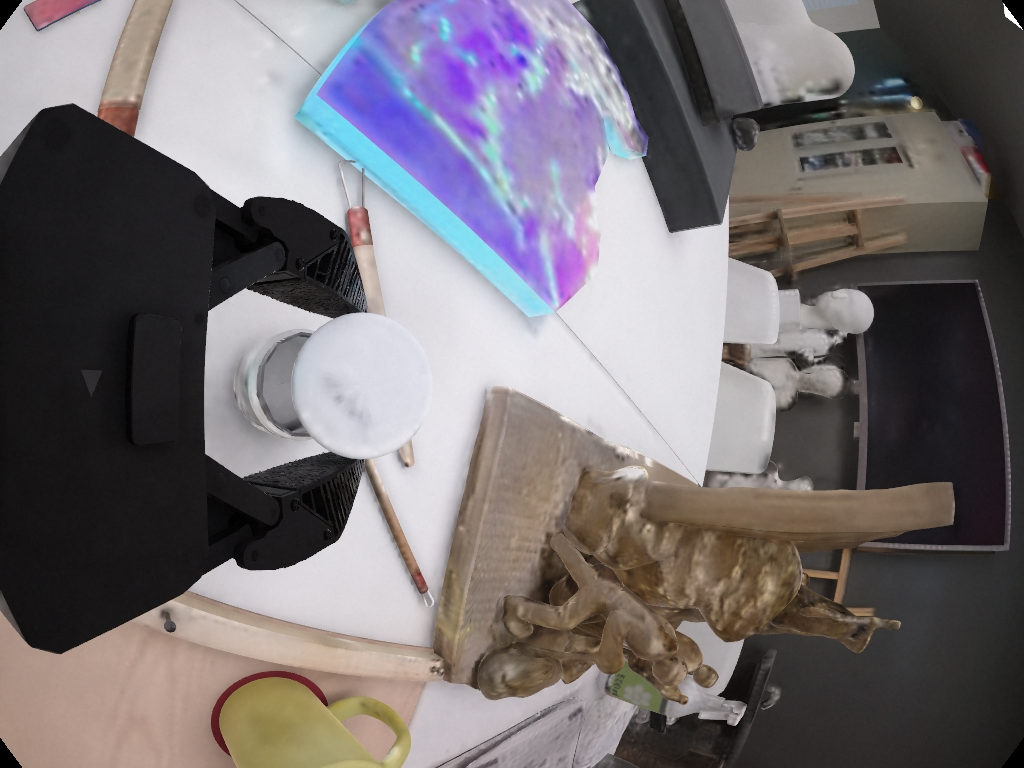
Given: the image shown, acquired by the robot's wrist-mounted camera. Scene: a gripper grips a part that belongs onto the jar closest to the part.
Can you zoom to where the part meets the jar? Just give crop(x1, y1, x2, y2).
crop(210, 230, 480, 500)
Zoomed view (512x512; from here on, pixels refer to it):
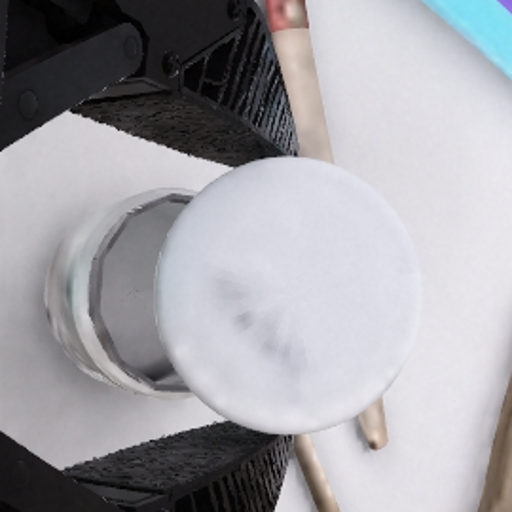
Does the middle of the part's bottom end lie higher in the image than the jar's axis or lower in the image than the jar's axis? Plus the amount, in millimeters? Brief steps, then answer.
Leading end at x=285, y=295, jar at x=188, y=293
Gap along the axis ≈ 43.8 mm
Pushed straight on, it lands at x=209, y=295
Its miss has a component of 2.0 px down in the image
Scale that way ≈ 3.8 px/mm
Offset = 2.0 / 3.8 = 0.5 mm
Answer: 0.5 mm lower
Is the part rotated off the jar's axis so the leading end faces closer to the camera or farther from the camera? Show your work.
If it were straight, the part would be seen about 28° from end-on
It's seen about 10° from end-on
Its rear end leans 28 - 10 = 18° closer to the camera, so its leading end points farther from the camera
Answer: farther
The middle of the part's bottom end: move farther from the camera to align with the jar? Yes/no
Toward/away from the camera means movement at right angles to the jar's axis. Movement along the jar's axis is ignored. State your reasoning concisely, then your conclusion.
Leading end at x=285, y=295, jar at x=188, y=293
Gap along the axis ≈ 43.8 mm
Pushed straight on, it lands at x=209, y=295
Its miss has a component of 21.9 px farther from the camera
Scale that way ≈ 3.39 px/mm
Offset = 21.9 / 3.39 = 6.5 mm
Answer: no
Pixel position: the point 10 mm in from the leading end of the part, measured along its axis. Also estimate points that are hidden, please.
x=294, y=295
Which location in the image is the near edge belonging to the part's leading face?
x=153, y=296
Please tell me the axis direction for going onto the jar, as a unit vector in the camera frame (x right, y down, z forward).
[-0.75, 0.00, 0.66]
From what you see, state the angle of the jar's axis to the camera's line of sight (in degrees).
21
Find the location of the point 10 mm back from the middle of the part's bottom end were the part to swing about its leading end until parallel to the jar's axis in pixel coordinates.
x=307, y=295
